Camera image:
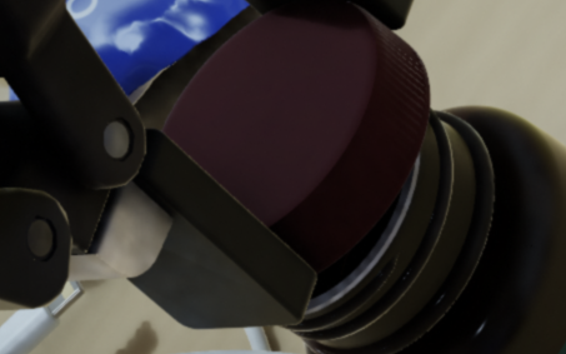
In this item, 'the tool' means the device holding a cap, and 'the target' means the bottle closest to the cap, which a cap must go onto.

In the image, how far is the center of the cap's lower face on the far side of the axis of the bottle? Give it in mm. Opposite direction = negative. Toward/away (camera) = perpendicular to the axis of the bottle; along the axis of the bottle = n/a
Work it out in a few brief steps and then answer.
Leading end at [311, 163], bottle at [320, 195]
Gap along the axis ≈ 4.3 mm
Pushed straight on, it lands at [333, 176]
Its miss has a component of 1.2 px toward the camera
Scale that way ≈ 4.5 px/mm
Offset = 1.2 / 4.5 = 0.3 mm
Final answer: -0.3
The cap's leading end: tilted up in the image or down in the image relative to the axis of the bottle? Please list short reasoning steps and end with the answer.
Leading end at [311, 163]
10 mm back along its center line: [263, 123]
If it were straight, that would be at [259, 132]
The difference has a component of 9.3 px up in the image
At about 7.53 px/mm, that's 9.3 / 7.53 = 1.2 mm
Its rear end leans asin(1.2 / 10) = 7° that way, so its leading end points down in the image
Final answer: down
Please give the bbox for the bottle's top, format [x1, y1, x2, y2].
[226, 77, 417, 315]
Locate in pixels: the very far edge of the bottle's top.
[253, 155]
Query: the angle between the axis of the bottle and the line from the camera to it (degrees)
53°
